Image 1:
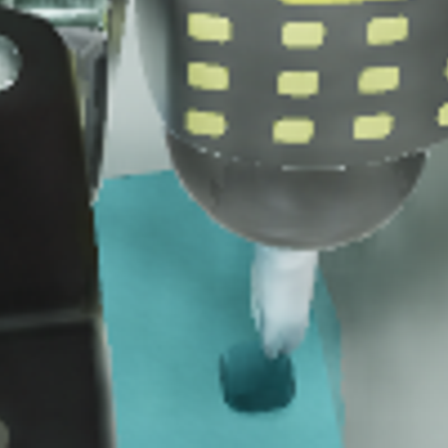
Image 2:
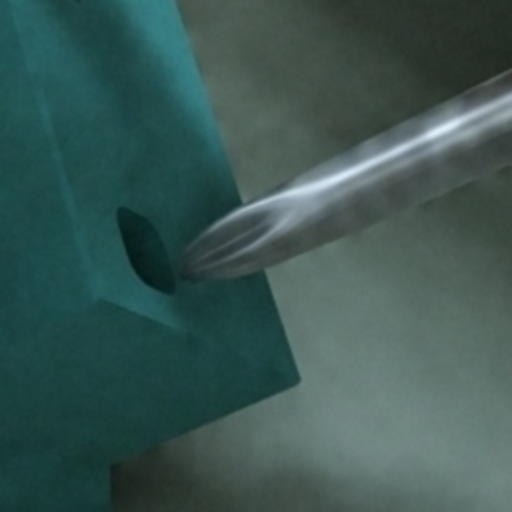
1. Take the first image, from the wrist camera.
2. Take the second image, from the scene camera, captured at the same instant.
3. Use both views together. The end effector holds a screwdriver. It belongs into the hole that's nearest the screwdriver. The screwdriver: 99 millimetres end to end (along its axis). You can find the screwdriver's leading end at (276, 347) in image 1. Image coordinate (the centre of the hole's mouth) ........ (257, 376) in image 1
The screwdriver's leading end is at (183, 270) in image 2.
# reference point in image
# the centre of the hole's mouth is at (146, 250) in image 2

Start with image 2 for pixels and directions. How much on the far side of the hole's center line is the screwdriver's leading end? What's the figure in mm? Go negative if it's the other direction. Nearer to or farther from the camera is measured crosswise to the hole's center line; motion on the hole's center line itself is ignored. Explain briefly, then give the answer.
Image 2: leading end at (183, 270), hole at (146, 250)
Image 1: leading end at (276, 347), hole at (257, 376)
Let g be the gap along the axis, d the offset away from image 2's camera, and s the offset downward in image 2
s ≈ 3.0 mm
In image 2 it looks 1.9 mm out along the axis: 0.93 g + 0.36 d = 1.9
In image 1 it looks 2.7 mm out along the axis: 0.45 g + 0.74 d + 0.5 s = 2.7
Solving: g = 1.9 mm, d = 0.5 mm
Answer: 0.5
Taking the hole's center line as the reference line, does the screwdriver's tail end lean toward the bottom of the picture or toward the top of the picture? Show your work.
Leading end at (183, 270)
20 mm back along its center line: (420, 158)
If it were straight, that would be at (418, 148)
The difference has a component of 8.8 px toward the bottom of the picture
At about 13.38 px/mm, that's 8.8 / 13.38 = 0.7 mm
Its tail end leans asin(0.7 / 20) = 2° that way, so its leading end points toward the top of the picture
Answer: down
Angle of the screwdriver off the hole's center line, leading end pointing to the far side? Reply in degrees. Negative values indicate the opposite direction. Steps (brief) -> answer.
Leading end at (183, 270)
20 mm back along its center line: (420, 158)
If it were straight, that would be at (418, 148)
The difference has a component of 2.7 px to the near side
At about 2.96 px/mm, that's 2.7 / 2.96 = 0.9 mm
Its tail end leans asin(0.9 / 20) = 3° that way, so its leading end points to the far side
Answer: 3
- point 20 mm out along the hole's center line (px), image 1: (253, 276)
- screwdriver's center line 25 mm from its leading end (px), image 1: (287, 223)
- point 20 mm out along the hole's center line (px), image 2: (374, 127)
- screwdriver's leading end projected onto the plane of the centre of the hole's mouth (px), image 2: (164, 280)
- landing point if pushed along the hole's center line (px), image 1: (277, 356)
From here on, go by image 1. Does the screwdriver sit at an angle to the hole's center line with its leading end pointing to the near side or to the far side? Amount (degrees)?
far side, 1°
